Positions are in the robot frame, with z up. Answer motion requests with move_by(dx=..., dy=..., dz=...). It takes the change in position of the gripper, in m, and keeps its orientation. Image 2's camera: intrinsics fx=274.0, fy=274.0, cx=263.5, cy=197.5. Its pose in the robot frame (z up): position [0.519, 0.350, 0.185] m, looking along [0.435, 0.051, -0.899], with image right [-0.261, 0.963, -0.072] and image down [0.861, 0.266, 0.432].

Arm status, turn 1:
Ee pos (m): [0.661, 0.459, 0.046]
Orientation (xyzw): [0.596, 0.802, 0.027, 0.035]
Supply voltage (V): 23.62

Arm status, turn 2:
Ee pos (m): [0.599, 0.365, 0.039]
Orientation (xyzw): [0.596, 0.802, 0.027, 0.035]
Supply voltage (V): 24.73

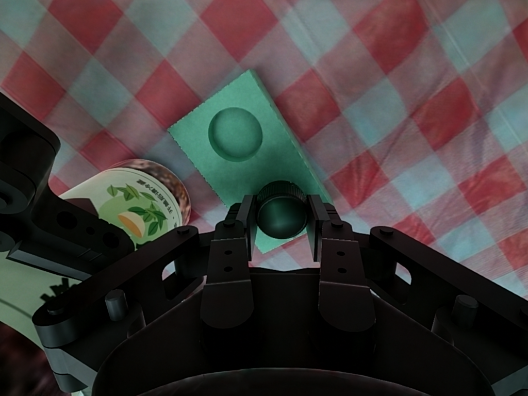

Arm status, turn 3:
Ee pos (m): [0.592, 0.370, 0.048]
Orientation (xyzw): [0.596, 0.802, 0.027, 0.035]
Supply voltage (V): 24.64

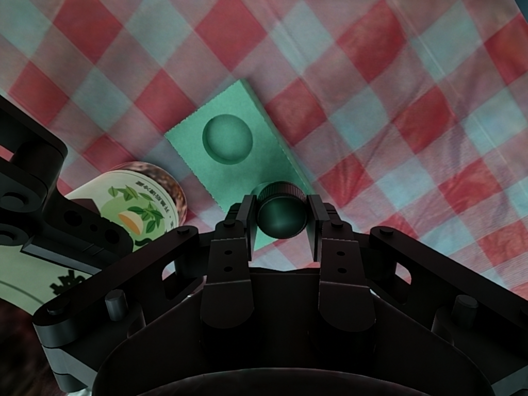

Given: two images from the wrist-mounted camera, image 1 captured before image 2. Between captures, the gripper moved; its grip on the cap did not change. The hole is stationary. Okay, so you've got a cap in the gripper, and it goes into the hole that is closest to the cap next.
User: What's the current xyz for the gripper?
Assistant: [0.592, 0.370, 0.048]
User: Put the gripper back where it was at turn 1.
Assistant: move_by(dx=0.069, dy=0.089, dz=-0.002)
